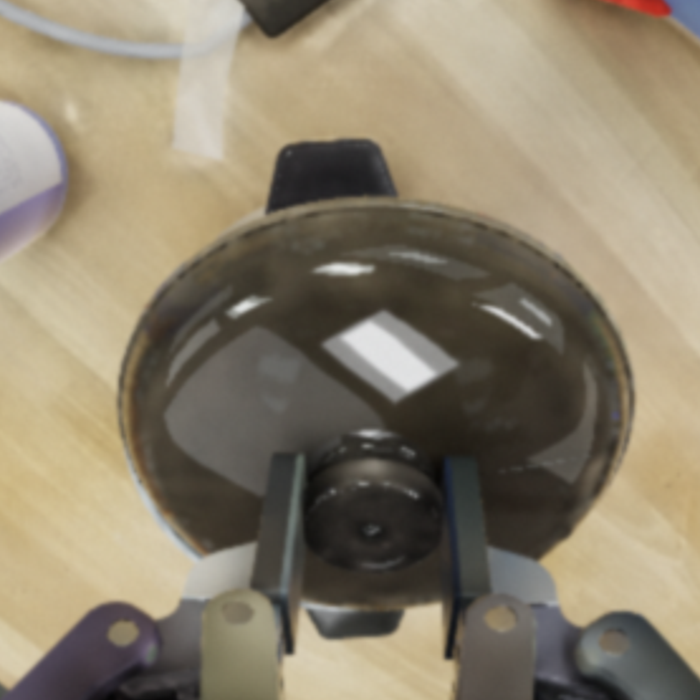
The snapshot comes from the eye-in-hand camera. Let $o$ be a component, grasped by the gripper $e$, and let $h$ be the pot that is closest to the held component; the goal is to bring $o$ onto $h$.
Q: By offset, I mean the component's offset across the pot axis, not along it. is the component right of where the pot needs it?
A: yes

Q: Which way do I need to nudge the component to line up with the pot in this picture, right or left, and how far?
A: Left, 7.4 mm

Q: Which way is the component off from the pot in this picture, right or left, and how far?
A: Right, 7.4 mm

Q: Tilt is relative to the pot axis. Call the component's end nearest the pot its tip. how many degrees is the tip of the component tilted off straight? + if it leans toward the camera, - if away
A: +12°

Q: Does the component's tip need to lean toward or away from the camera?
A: It needs to lean away from the camera.

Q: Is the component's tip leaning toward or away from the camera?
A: It's leaning toward the camera.

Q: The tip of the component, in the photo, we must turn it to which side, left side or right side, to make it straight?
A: left

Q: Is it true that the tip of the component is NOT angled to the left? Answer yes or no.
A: yes

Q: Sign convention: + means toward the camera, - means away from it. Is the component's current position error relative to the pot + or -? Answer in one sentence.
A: The error is +.

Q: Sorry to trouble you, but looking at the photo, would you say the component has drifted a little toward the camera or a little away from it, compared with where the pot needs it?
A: toward

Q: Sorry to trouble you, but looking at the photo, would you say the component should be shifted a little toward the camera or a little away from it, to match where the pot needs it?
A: away
